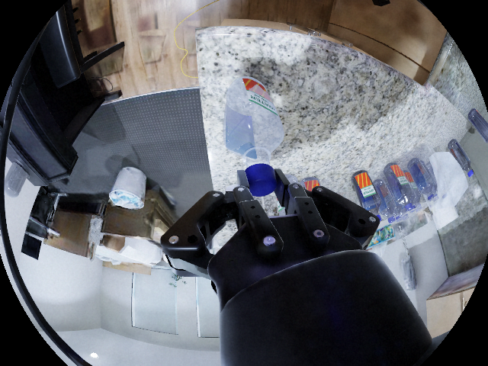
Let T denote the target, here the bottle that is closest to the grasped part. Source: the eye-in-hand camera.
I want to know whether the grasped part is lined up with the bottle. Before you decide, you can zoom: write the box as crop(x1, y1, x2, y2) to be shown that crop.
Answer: crop(220, 120, 320, 220)
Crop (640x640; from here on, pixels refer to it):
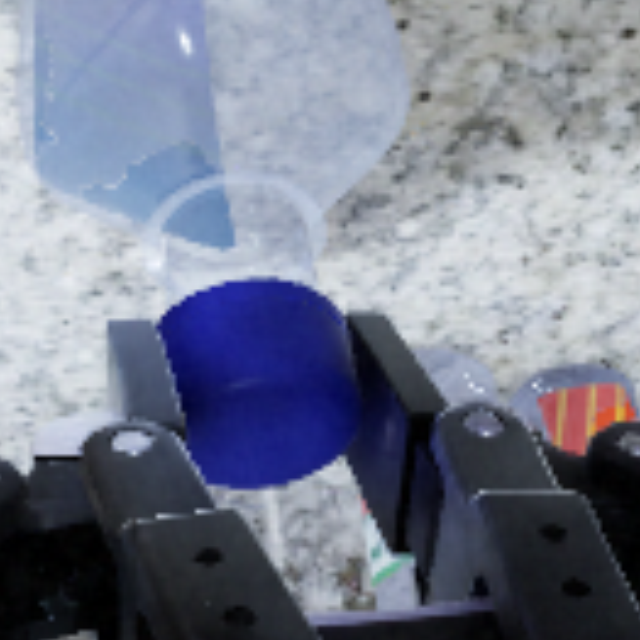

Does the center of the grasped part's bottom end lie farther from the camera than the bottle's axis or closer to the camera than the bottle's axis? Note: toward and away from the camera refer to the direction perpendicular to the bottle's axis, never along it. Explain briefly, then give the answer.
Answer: Leading end at (246, 344), bottle at (242, 309)
Gap along the axis ≈ 8.2 mm
Pushed straight on, it lands at (240, 302)
Its miss has a component of 7.6 px closer to the camera
Scale that way ≈ 3.85 px/mm
Offset = 7.6 / 3.85 = 2.0 mm
So: Closer

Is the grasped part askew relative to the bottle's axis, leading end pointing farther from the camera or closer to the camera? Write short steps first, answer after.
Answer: If it were straight, the grasped part would be seen about 54° from end-on
It's seen about 51° from end-on
Its tail end leans 54 - 51 = 3° closer to the camera, so its leading end points farther from the camera
So: Farther
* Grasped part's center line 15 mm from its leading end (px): (260, 422)
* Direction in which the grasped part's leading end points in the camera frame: [-0.08, -0.79, 0.60]
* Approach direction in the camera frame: [-0.07, -0.83, 0.55]
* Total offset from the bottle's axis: 2.0 mm
